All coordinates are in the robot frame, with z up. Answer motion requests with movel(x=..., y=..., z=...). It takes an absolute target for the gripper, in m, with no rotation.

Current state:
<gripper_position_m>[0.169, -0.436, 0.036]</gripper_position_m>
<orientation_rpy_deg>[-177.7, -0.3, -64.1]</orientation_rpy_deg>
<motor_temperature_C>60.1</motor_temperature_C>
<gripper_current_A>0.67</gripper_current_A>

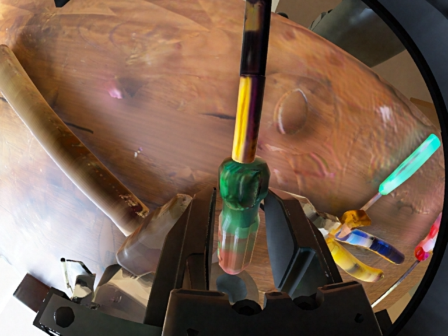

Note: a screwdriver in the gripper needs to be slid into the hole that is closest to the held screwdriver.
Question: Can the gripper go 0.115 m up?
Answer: movel(x=0.169, y=-0.436, z=0.151)
